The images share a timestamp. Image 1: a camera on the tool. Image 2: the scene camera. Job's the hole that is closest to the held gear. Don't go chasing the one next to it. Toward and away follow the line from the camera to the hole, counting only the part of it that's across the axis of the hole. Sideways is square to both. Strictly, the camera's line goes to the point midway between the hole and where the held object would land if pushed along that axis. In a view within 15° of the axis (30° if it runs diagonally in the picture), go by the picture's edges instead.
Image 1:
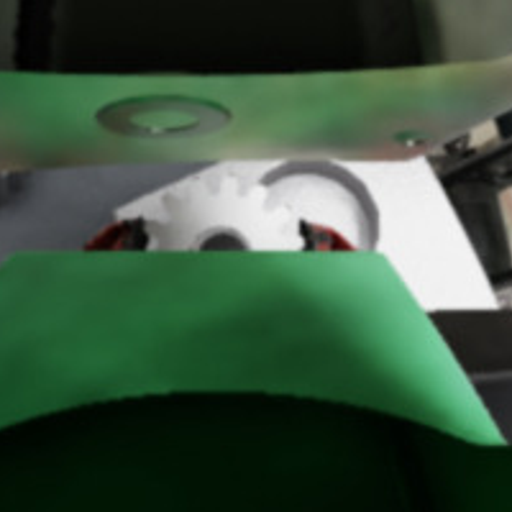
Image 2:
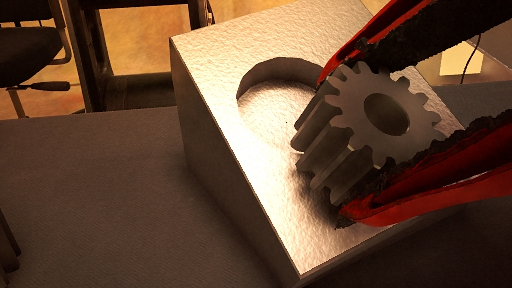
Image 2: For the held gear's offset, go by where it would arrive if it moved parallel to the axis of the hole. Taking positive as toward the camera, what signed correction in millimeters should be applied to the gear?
-17.8 mm
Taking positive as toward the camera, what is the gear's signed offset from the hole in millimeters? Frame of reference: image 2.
+17.8 mm
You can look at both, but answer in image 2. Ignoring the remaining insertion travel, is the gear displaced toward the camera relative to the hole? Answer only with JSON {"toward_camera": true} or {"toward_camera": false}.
{"toward_camera": true}
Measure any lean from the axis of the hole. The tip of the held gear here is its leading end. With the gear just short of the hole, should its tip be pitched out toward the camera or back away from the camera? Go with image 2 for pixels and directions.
Back away from the camera
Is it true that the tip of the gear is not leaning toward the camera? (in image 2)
No
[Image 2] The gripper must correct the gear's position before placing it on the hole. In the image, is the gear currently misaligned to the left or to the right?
To the right
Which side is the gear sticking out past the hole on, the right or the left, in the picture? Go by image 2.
right
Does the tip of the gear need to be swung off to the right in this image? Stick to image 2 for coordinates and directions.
Yes.
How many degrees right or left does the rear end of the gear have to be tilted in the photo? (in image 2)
8° left.
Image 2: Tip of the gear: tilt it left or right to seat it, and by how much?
Right by 8°
